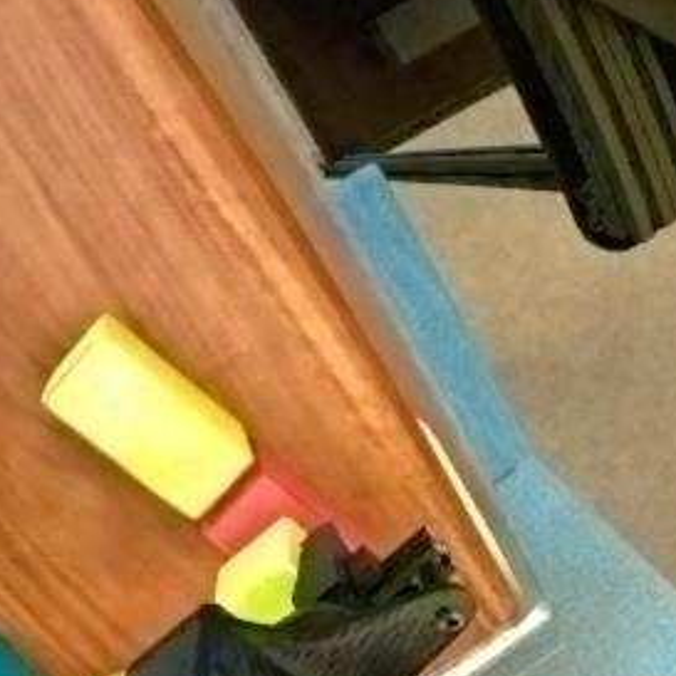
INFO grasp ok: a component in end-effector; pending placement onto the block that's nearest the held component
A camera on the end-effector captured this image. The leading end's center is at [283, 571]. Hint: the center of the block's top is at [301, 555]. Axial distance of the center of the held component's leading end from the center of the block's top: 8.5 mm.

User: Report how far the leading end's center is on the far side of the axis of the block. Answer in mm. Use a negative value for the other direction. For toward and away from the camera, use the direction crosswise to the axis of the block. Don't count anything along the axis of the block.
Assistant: -2.3

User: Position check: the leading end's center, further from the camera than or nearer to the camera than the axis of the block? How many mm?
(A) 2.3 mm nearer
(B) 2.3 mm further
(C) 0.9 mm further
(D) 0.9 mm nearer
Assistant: A

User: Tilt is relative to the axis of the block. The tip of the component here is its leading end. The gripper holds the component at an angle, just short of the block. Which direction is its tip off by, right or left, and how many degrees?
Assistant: Right, 9 degrees

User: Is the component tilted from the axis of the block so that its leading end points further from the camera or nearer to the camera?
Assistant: Further

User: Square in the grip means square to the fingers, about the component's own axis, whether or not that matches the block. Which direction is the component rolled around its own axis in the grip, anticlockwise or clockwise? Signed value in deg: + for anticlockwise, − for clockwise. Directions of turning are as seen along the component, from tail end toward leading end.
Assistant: -1
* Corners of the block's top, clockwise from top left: [263, 469], [394, 571], [334, 627], [199, 535]
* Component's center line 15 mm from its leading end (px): [283, 597]
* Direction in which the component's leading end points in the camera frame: [0.01, -0.22, 0.97]
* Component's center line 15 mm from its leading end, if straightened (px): [292, 598]
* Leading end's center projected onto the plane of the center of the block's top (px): [278, 557]
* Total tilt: 10°
